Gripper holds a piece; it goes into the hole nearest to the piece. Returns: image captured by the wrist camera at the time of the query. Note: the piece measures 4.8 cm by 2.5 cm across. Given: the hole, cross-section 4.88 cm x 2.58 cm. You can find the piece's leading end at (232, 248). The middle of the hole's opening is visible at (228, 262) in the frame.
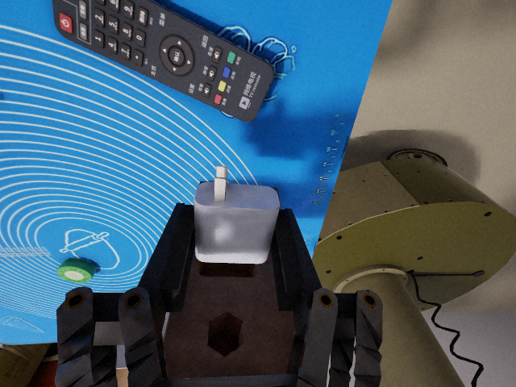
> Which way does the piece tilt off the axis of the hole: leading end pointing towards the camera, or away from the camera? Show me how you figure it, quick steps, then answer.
Leading end at (232, 248)
50 mm back along its center line: (238, 188)
If it were straight, that would be at (240, 192)
The difference has a component of 4.2 px away from the camera
At about 1.11 px/mm, that's 4.2 / 1.11 = 3.8 mm
Its tail end leans asin(3.8 / 50) = 4° that way, so its leading end points towards the camera
Answer: Towards
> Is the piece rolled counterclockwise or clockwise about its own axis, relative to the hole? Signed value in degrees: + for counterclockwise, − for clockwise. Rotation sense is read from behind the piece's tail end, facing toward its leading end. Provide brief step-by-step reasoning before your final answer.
Across its leading end, its midline runs from (196, 246) to (266, 249)
Matched to the hole, that would run from (196, 247) to (266, 249)
So it's rolled about 0°
Answer: 0
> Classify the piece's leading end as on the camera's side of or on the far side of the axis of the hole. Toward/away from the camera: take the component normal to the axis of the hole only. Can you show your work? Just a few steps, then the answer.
Leading end at (232, 248), hole at (228, 262)
Gap along the axis ≈ 31.6 mm
Pushed straight in, it lands at (229, 273)
Its miss has a component of 11.2 px towards the camera
Scale that way ≈ 1.12 px/mm
Offset = 11.2 / 1.12 = 10.0 mm
Answer: Camera's side
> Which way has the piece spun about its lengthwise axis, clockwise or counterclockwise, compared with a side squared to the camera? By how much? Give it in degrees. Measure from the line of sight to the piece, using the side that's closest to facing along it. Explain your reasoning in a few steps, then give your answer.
Across its leading end, its midline runs from (196, 246) to (266, 249)
Square to the camera, that would run from (197, 245) to (266, 251)
So it's rolled about 3° counterclockwise
Answer: 3 degrees counterclockwise
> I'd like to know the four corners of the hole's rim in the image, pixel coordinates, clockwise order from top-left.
(200, 247), (257, 250), (259, 277), (195, 275)
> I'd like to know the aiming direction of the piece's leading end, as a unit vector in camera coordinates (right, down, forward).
[-0.13, 0.82, 0.56]
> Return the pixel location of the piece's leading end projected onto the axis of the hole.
(231, 236)
